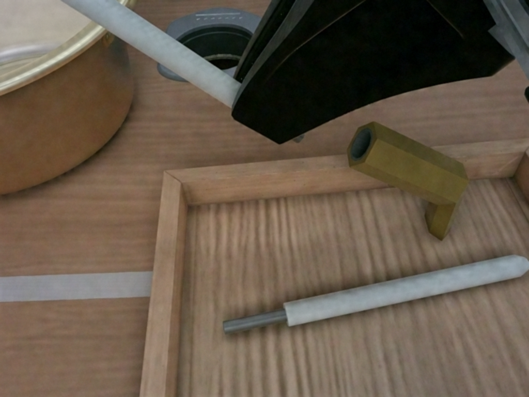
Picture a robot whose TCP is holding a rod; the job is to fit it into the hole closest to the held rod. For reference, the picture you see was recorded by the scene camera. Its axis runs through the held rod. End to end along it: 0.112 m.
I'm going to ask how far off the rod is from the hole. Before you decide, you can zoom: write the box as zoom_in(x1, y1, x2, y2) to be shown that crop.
zoom_in(280, 110, 390, 220)
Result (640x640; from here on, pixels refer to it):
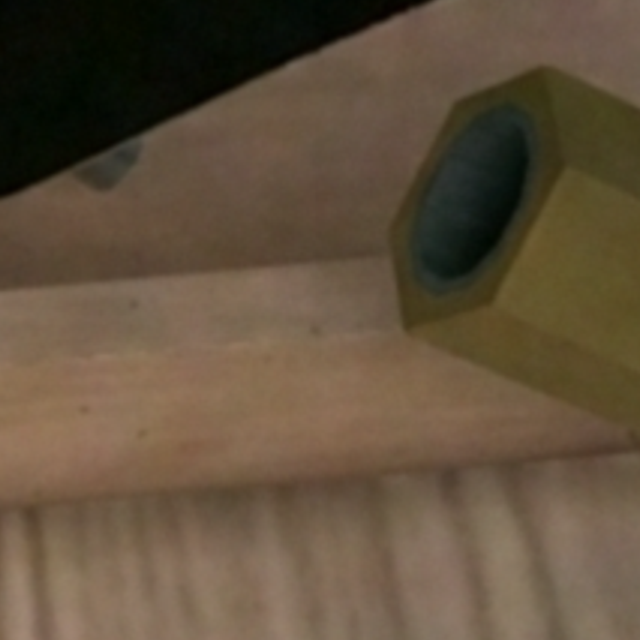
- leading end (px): (119, 159)
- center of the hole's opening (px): (472, 199)
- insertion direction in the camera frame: [0.87, 0.32, 0.37]
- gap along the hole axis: 17.7 mm
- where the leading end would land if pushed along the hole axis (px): (365, 266)

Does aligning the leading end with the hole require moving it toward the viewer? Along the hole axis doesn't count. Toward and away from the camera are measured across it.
yes

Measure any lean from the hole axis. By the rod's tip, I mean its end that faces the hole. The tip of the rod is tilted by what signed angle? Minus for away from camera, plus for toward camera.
-4.3°

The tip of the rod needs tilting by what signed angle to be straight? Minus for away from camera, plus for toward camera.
+4.3°

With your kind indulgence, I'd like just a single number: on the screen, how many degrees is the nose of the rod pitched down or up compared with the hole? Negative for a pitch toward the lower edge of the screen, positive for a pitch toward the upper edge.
-8.5°
